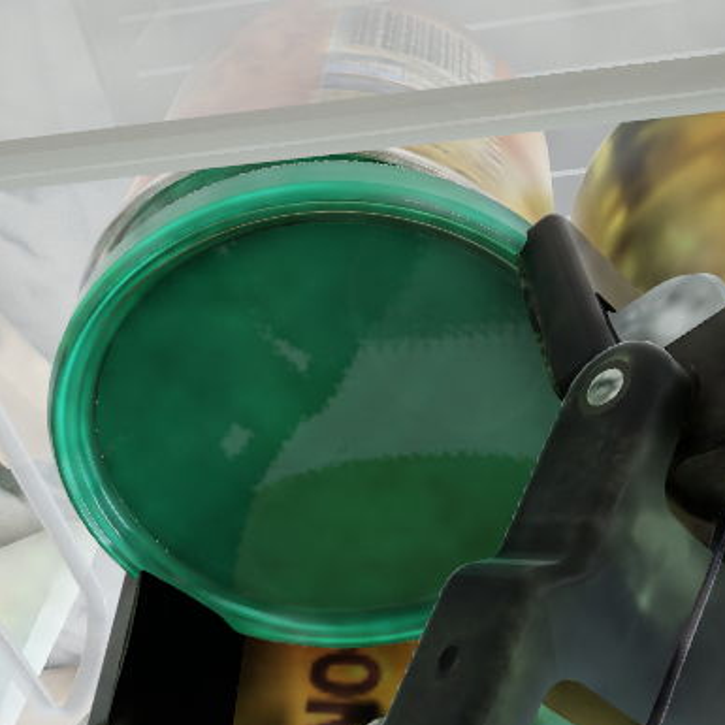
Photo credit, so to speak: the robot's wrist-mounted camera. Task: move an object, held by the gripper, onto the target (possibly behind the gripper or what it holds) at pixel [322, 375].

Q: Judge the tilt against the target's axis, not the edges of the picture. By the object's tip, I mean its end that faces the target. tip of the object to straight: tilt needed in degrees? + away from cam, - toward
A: -7°
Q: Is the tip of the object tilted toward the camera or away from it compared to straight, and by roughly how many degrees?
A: Away from the camera, 7°
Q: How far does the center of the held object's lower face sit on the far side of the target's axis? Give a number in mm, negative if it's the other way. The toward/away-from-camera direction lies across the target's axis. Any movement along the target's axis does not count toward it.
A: -5.1
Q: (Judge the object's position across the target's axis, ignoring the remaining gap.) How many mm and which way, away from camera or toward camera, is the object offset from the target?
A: 5.1 mm toward the camera.
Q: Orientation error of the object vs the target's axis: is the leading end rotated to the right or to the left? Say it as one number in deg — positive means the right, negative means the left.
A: -4
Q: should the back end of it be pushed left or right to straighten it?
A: left
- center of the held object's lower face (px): (339, 430)
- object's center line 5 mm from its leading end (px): (339, 450)
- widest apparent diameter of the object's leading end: 566 px
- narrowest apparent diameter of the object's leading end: 457 px
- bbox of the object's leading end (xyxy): [57, 160, 622, 619]
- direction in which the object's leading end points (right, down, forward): [-0.01, -0.62, 0.79]
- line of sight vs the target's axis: 41°
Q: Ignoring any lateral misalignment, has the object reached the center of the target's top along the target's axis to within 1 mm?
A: no
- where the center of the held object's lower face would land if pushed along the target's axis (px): (350, 355)
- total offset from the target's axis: 6.6 mm
